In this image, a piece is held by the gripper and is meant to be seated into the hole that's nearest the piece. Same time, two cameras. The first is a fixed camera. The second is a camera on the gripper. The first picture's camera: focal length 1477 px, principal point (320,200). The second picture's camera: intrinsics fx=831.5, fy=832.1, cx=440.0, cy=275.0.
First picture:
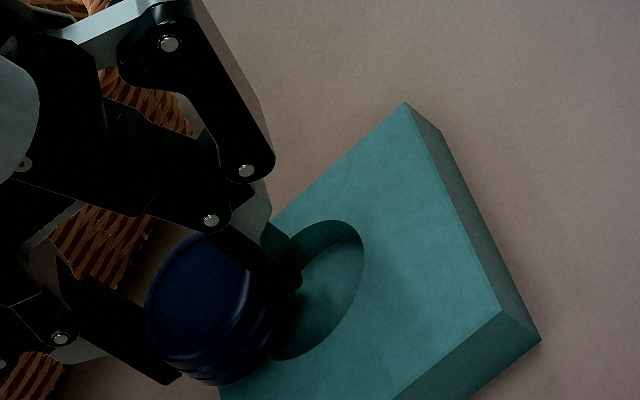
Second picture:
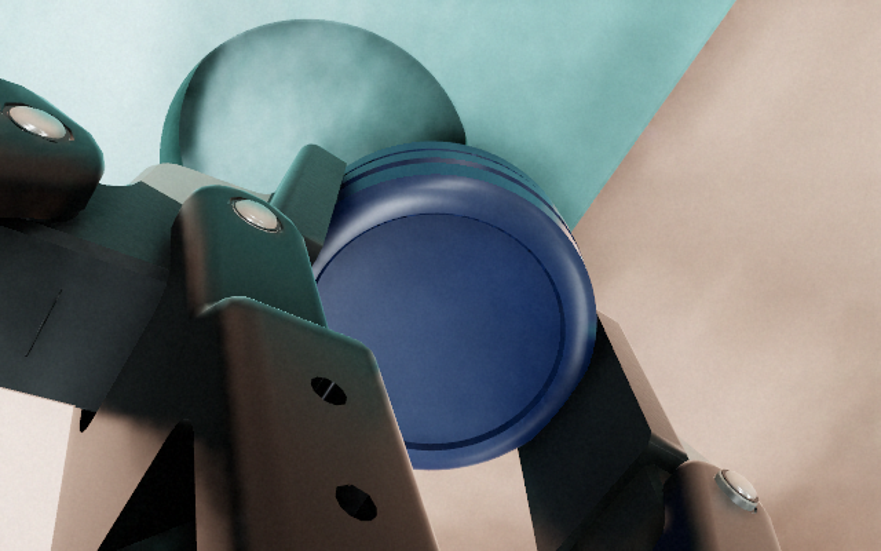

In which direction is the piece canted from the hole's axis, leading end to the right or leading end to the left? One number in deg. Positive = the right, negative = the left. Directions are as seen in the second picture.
1

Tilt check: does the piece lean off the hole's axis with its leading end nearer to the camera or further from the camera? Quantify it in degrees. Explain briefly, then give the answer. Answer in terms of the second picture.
Leading end at (430,282)
20 mm back along its center line: (434,338)
If it were straight, that would be at (434,351)
The difference has a component of 12.1 px nearer to the camera
At about 6.28 px/mm, that's 12.1 / 6.28 = 1.9 mm
Its back end leans asin(1.9 / 20) = 5° that way, so its leading end points further from the camera
Answer: further, 5 degrees

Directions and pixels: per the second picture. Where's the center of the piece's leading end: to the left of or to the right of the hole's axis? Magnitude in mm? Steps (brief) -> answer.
Leading end at (430,282), hole at (317,177)
Gap along the axis ≈ 3.9 mm
Pushed straight in, it lands at (430,270)
Its miss has a component of 119.6 px to the right
Scale that way ≈ 6.41 px/mm
Offset = 119.6 / 6.41 = 18.7 mm
Answer: right, 18.7 mm

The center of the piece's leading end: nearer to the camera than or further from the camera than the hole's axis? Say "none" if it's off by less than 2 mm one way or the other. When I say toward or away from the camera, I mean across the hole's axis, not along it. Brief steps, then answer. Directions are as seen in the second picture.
The second picture: leading end at (430,282), hole at (317,177)
The first picture: leading end at (238,317), hole at (304,288)
Let g be the gap along the axis, d the offset away from the second picture's camera, and s the offset to the right in the second picture
s ≈ 18.7 mm
In the second picture it looks 11.1 mm out along the axis: 0.37 g + 0.91 d - 0.18 s = 11.1
In the first picture it looks 11.7 mm out along the axis: 0.81 g + 0.59 d + 0.01 s = 11.7
Solving: g = 3.7 mm, d = 14.4 mm
Answer: further
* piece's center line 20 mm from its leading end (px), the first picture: (194,289)
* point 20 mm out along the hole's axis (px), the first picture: (257,257)
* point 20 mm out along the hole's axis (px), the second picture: (302,233)
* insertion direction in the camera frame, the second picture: [-0.04, -0.46, 0.88]
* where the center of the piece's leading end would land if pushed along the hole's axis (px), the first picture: (247,323)
